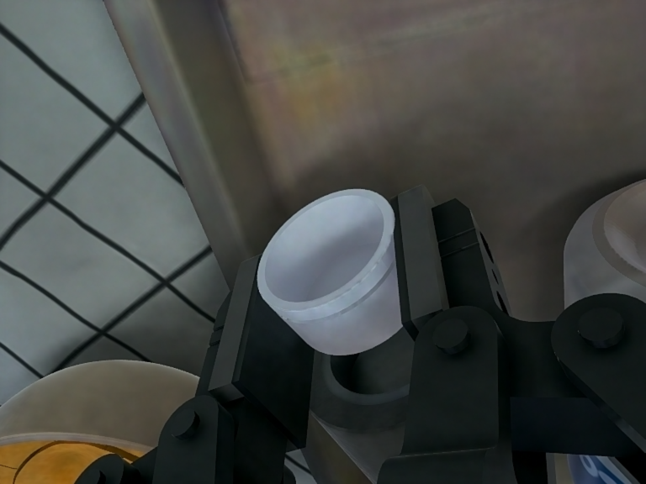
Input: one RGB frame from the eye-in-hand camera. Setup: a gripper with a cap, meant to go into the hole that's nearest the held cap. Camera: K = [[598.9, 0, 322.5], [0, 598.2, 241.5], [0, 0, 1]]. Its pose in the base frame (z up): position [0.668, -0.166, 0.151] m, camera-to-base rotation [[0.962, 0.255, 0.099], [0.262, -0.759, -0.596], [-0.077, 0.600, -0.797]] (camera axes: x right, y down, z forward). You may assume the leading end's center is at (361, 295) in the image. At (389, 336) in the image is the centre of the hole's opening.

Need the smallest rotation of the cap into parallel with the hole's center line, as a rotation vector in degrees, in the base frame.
[-5, -5, 0]
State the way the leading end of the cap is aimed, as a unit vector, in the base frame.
[0.70, -0.70, -0.13]
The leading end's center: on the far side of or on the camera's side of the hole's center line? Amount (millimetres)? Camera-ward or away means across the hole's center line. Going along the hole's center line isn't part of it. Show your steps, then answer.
Leading end at (361, 295), hole at (389, 336)
Gap along the axis ≈ 16.5 mm
Pushed straight in, it lands at (395, 344)
Its miss has a component of 10.2 px towards the camera
Scale that way ≈ 2.93 px/mm
Offset = 10.2 / 2.93 = 3.5 mm
Answer: 3.5 mm to the camera's side
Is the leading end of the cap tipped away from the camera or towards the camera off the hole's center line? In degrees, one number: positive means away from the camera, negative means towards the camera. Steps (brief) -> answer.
Leading end at (361, 295)
10 mm back along its center line: (338, 266)
If it were straight, that would be at (338, 262)
The difference has a component of 3.2 px towards the camera
At about 2.62 px/mm, that's 3.2 / 2.62 = 1.2 mm
Its rear end leans asin(1.2 / 10) = 7° that way, so its leading end points away from the camera
Answer: +7
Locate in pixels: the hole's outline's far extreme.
(366, 302)
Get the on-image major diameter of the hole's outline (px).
138
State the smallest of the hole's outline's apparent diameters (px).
91
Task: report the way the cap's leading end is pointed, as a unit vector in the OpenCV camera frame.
[0.50, 0.63, 0.59]
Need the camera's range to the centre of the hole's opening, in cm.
14.0 cm
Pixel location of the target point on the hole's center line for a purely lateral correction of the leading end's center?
(355, 287)
